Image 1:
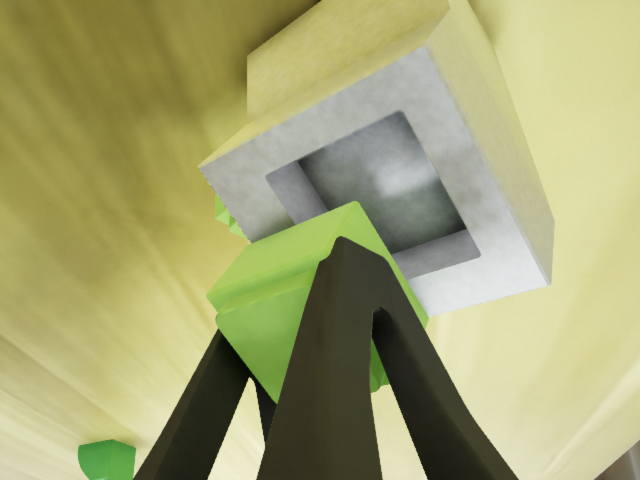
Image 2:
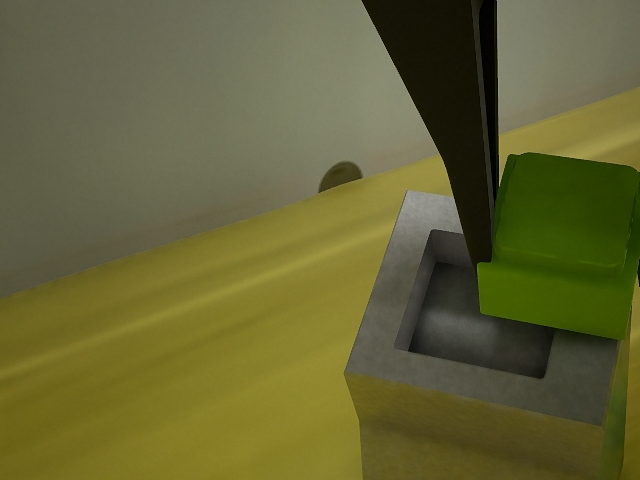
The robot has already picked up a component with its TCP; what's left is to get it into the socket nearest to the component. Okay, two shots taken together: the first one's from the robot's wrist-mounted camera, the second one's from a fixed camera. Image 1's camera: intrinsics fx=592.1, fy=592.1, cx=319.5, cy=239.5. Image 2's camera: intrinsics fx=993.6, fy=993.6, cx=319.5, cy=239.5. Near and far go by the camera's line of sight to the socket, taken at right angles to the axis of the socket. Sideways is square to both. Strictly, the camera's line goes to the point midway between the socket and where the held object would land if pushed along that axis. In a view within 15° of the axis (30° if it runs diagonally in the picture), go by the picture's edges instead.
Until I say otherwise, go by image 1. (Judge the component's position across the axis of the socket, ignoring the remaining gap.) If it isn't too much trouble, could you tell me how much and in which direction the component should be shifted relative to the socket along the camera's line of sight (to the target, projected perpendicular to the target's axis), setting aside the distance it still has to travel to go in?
19.6 mm toward the camera
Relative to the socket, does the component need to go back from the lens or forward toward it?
Forward toward the lens, 19.6 mm.
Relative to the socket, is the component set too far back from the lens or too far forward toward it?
Too far back from the lens, 19.6 mm.
